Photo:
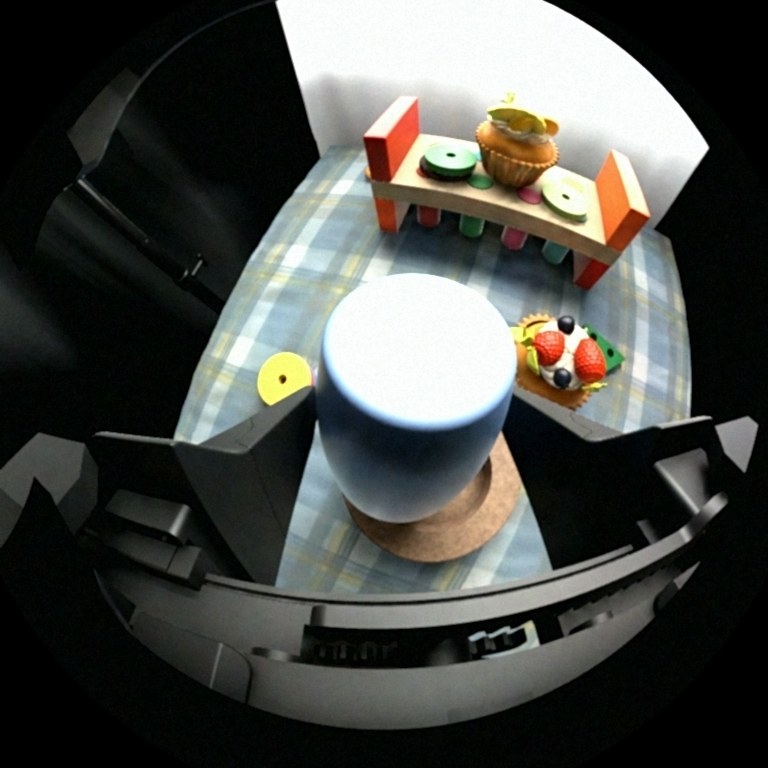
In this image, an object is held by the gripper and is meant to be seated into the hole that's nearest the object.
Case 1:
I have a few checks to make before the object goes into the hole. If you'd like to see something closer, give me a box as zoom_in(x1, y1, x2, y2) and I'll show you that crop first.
zoom_in(170, 310, 530, 670)
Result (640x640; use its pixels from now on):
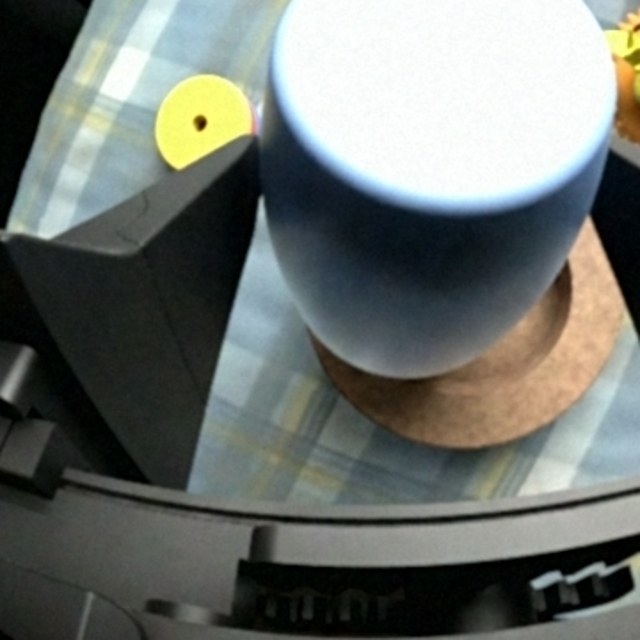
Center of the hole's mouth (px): [467, 291]
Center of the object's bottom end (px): [408, 259]
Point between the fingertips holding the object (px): [415, 154]
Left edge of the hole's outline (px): [360, 292]
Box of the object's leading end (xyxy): [290, 155, 523, 378]
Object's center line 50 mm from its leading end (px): [420, 197]
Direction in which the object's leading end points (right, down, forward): [-0.01, 0.51, 0.86]
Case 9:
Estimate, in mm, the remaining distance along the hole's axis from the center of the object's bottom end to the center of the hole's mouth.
Unclear when looking along the axis: about 17 to 37 mm. A side view would settle it.
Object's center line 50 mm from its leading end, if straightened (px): [397, 260]
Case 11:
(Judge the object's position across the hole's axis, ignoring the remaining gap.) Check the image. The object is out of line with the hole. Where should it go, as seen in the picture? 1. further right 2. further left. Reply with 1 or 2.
1
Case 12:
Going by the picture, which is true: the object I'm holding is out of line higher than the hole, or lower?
higher
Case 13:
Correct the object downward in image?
Yes
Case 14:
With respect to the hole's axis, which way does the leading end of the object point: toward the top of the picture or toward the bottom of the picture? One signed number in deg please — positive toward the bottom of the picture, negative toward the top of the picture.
17.0
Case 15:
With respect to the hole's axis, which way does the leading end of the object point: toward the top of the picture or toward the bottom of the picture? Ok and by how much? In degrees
Down, 17.0°
